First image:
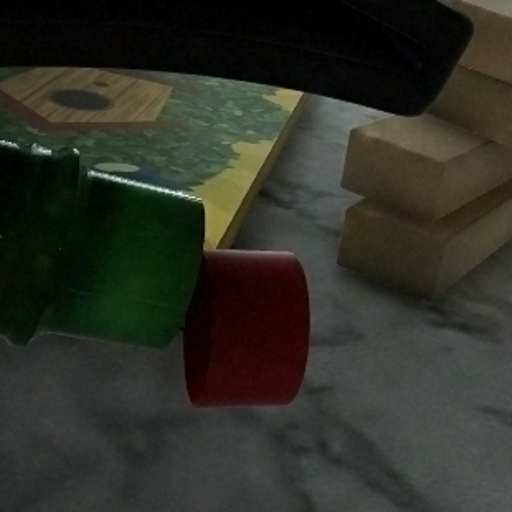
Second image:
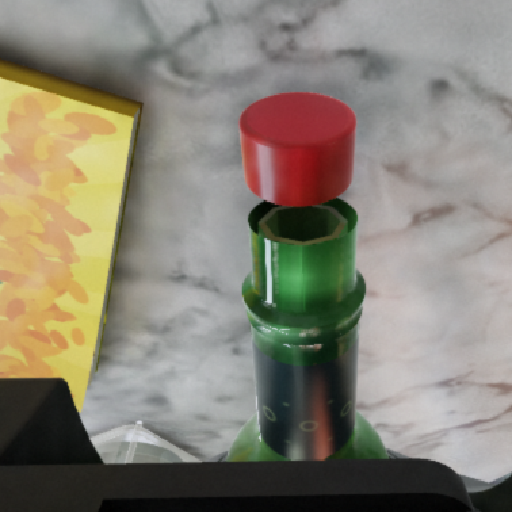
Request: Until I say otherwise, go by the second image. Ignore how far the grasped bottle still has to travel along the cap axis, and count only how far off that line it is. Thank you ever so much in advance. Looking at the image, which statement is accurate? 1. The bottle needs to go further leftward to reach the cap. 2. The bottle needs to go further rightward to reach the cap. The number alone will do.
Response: 1

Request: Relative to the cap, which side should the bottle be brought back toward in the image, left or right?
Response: Left

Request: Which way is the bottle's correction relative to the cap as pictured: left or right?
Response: Left

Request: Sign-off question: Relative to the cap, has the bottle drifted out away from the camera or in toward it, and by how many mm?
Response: In toward the camera, 9.6 mm

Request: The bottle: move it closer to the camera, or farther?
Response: Farther

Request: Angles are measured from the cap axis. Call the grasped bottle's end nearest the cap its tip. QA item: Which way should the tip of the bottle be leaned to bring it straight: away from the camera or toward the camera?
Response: The tip should be leaned 11.9° toward the camera.
